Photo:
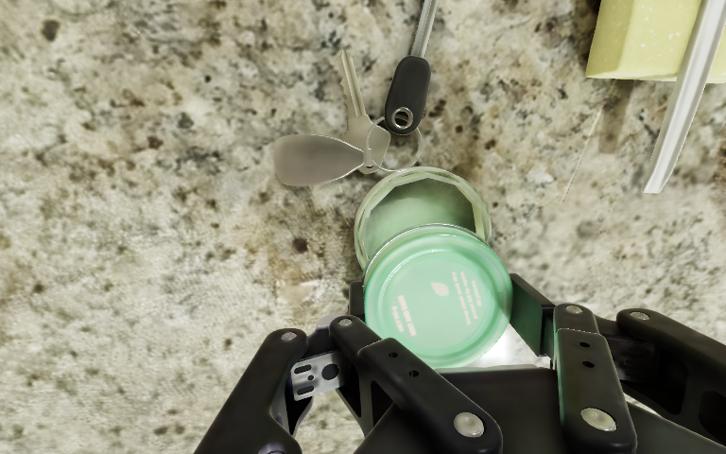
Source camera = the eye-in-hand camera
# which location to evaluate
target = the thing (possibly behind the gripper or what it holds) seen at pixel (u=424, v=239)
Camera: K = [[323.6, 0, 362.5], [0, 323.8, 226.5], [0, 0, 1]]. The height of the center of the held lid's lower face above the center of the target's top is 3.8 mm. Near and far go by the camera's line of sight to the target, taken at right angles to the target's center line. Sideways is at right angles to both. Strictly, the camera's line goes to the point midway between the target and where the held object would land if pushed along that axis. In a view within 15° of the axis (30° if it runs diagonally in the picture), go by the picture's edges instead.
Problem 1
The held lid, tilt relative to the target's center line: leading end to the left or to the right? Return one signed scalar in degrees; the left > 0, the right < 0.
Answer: 0

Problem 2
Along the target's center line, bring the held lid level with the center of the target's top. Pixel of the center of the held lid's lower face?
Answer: [430, 289]

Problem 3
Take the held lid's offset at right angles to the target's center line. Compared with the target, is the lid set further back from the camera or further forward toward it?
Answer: Further back

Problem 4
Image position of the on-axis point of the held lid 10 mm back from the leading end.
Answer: [436, 302]

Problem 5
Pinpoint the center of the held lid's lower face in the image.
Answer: [431, 293]

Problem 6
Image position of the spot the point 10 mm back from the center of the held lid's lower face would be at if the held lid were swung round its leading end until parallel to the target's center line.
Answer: [437, 303]

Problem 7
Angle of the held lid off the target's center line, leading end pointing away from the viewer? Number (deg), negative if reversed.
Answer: 5

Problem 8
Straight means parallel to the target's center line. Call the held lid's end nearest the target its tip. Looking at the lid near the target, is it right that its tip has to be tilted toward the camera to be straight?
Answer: Yes

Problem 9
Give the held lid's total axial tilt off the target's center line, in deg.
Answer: 5 degrees
